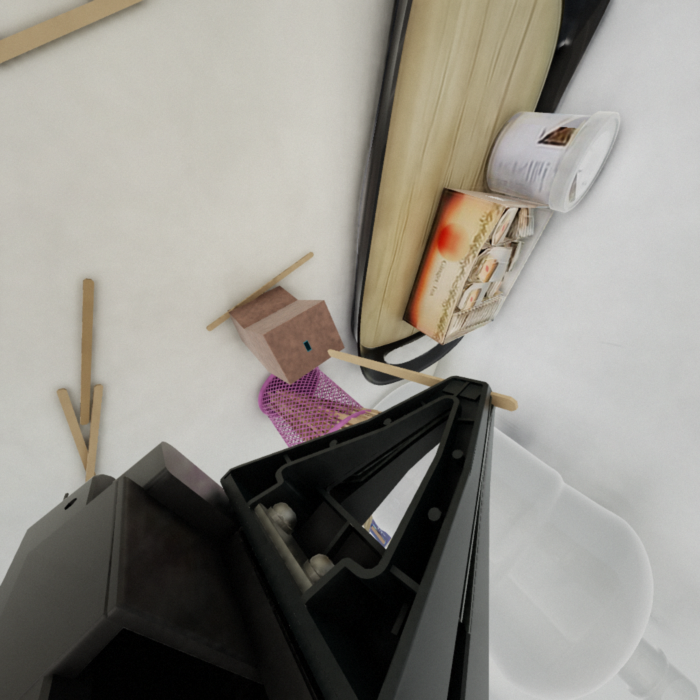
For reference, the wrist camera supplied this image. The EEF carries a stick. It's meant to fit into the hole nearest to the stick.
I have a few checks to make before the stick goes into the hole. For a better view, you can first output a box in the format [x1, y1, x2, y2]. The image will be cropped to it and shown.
[270, 300, 370, 400]
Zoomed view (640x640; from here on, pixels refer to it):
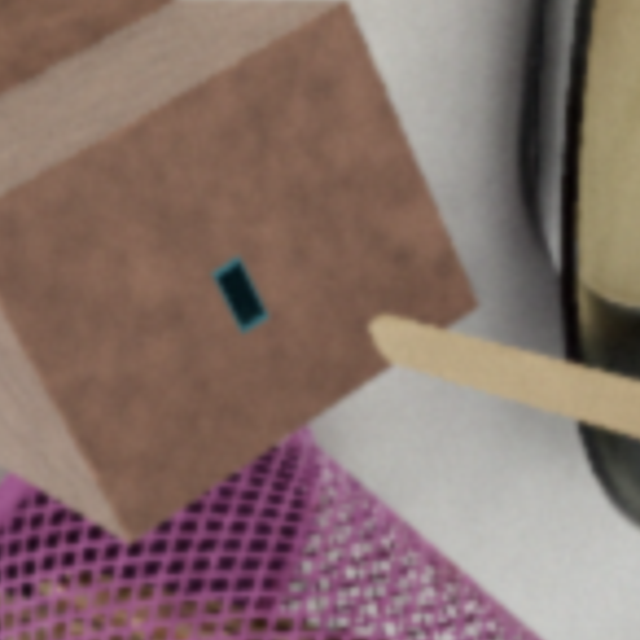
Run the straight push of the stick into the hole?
Yes. It's lined up and straight, so push it straight in.
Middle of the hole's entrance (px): (240,295)
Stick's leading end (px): (379,336)
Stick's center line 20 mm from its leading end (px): (500,370)
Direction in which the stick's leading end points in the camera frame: [-0.57, -0.14, 0.81]
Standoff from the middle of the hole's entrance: 29.9 mm
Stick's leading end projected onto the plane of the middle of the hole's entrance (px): (238,294)
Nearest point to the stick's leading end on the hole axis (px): (382,337)
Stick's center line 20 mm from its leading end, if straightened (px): (497,371)
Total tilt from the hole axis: 0.7 degrees
